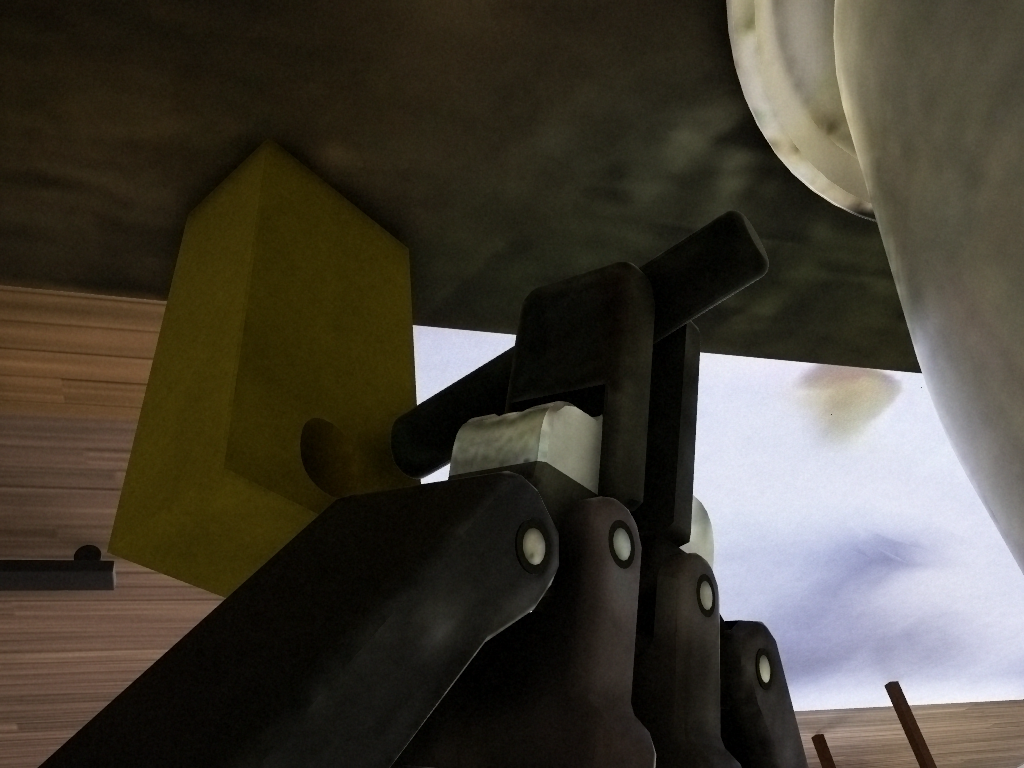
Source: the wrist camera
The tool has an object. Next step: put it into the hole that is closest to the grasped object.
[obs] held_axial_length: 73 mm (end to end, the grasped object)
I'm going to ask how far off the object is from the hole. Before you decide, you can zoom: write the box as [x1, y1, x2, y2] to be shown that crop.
[210, 290, 530, 610]
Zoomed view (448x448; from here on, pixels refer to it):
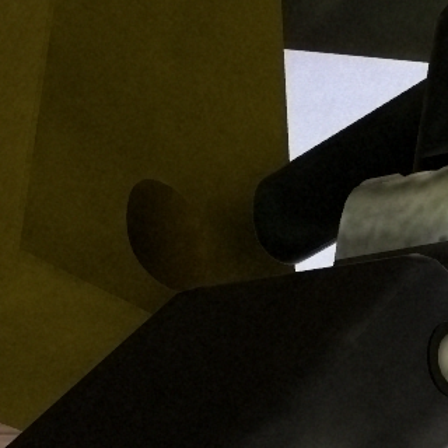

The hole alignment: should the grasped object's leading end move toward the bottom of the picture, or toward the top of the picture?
Up

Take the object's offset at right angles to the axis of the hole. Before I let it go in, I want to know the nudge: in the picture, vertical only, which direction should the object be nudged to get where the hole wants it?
Up

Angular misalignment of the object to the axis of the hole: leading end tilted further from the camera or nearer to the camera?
Further

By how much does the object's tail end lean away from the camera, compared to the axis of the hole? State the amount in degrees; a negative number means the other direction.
-2

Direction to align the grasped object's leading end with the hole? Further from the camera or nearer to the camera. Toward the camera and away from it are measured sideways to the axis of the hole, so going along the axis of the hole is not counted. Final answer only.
Nearer

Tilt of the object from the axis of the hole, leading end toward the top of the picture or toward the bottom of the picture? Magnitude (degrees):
Up, 2°

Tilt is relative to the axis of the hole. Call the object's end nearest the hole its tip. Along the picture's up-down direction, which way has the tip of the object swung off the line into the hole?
Upward
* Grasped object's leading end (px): (272, 225)
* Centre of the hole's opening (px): (168, 234)
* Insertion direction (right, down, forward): [-0.76, 0.50, 0.41]
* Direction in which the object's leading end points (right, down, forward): [-0.77, 0.47, 0.44]

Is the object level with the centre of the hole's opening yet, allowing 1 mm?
No
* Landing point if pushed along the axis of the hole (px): (246, 242)
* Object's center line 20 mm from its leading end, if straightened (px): (386, 150)
